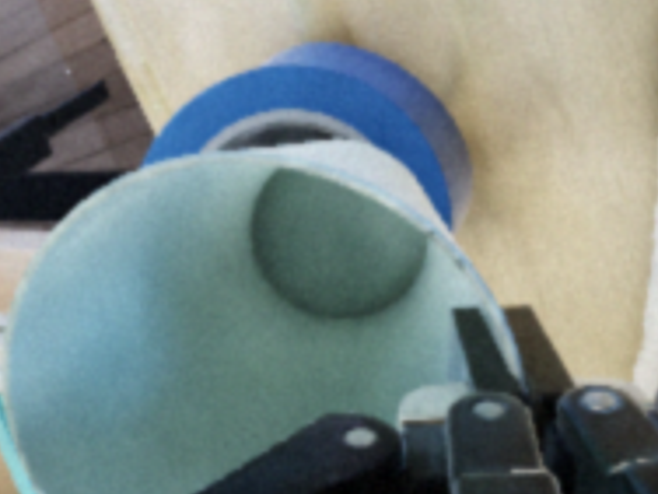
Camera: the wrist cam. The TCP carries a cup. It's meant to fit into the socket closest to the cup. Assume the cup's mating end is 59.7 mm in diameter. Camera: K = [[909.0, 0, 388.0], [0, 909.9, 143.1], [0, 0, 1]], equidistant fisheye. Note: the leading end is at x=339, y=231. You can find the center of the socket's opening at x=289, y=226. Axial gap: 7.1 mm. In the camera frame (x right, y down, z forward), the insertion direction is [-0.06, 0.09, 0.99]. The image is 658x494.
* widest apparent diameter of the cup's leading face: 187 px
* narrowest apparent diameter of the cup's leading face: 179 px
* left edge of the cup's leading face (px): x=247, y=228
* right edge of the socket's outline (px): x=395, y=227
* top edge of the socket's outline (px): x=289, y=120
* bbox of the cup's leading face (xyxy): [247, 138, 433, 320]
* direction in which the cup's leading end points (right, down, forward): [0.06, -0.15, 0.99]
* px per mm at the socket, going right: 3.3
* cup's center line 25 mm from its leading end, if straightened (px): x=339, y=232
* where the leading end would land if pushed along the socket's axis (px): x=339, y=231
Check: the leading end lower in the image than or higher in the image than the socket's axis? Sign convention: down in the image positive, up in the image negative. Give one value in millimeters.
1.5
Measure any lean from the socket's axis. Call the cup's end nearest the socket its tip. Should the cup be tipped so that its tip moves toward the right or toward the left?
Its tip should move toward the left.
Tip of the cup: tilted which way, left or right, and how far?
7° to the right
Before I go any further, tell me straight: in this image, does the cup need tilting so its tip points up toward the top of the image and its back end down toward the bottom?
No
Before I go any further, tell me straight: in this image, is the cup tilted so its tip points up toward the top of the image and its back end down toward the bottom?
Yes
